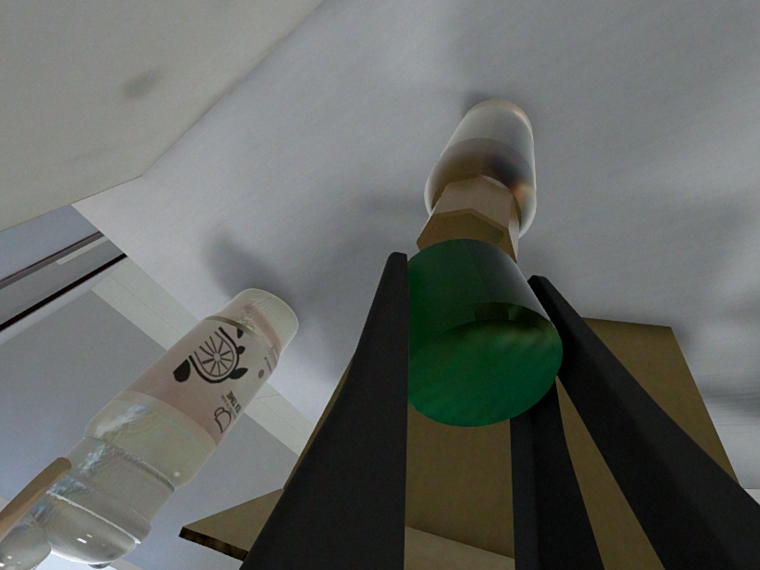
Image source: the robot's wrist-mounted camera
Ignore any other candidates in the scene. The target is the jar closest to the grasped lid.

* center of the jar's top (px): (465, 252)
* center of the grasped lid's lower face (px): (458, 295)
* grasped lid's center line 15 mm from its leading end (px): (472, 343)
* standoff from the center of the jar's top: 11.0 mm
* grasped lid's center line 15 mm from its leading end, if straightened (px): (444, 347)
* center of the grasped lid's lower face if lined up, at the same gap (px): (456, 280)
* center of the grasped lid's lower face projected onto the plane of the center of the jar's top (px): (466, 266)
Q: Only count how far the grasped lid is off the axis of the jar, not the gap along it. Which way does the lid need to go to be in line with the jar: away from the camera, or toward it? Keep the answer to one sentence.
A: It needs to go toward the camera.
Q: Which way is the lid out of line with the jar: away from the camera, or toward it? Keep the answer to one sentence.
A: It is out of line away from the camera.
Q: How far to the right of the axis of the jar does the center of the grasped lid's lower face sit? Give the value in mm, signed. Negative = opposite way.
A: 1.4
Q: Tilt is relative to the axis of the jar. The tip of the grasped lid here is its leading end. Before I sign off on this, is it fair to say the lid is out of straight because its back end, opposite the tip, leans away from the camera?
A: No
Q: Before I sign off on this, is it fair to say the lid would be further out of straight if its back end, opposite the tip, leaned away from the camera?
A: No
